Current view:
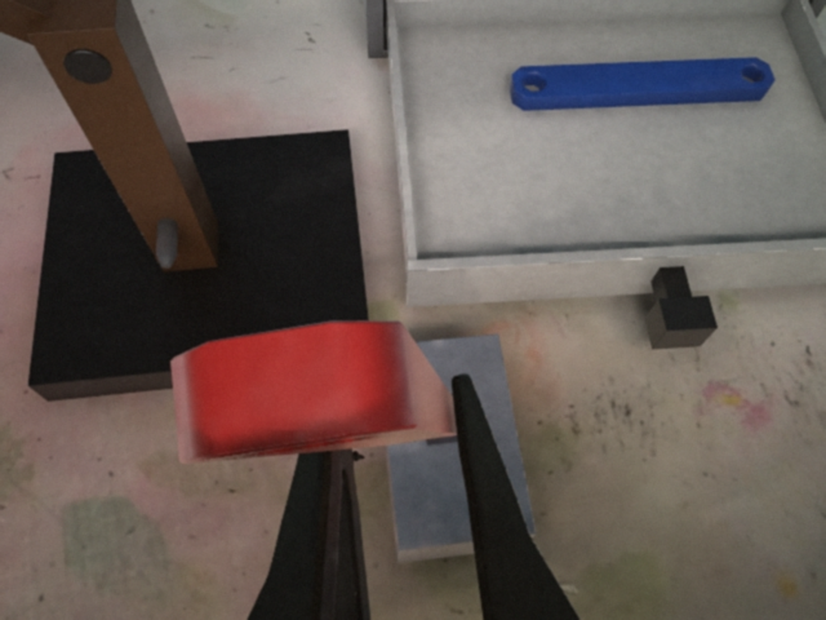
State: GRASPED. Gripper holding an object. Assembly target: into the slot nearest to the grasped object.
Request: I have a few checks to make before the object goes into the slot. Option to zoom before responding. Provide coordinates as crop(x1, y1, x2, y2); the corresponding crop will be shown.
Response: crop(230, 220, 630, 620)
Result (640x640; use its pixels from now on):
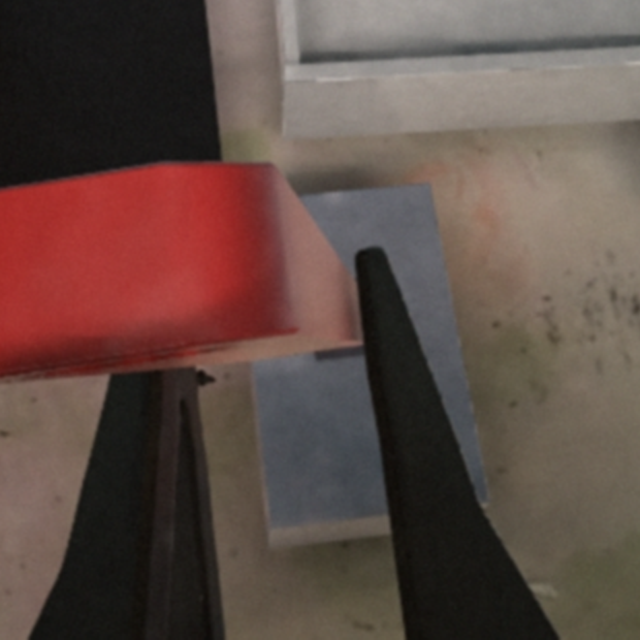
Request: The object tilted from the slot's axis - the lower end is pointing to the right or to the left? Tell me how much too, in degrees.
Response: 3 degrees right
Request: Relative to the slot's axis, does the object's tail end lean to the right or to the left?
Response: left
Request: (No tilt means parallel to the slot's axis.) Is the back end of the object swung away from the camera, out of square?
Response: No
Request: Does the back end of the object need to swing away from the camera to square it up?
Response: Yes
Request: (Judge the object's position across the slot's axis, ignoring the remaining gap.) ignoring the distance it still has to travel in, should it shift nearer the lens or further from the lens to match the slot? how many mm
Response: further from the lens, 15.2 mm
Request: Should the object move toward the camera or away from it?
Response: away
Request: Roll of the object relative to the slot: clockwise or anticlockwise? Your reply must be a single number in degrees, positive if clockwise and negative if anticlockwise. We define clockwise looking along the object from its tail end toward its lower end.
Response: -1
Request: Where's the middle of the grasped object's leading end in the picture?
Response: (313, 326)
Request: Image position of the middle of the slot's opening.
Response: (359, 334)
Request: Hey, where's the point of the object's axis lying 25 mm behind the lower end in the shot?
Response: (301, 323)
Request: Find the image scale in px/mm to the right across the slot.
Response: 4.5
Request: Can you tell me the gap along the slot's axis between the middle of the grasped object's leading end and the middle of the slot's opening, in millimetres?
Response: 46.8
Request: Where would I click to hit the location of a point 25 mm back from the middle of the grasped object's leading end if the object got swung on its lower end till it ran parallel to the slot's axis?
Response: (319, 279)
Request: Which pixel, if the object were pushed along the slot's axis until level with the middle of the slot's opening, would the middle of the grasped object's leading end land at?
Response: (304, 391)
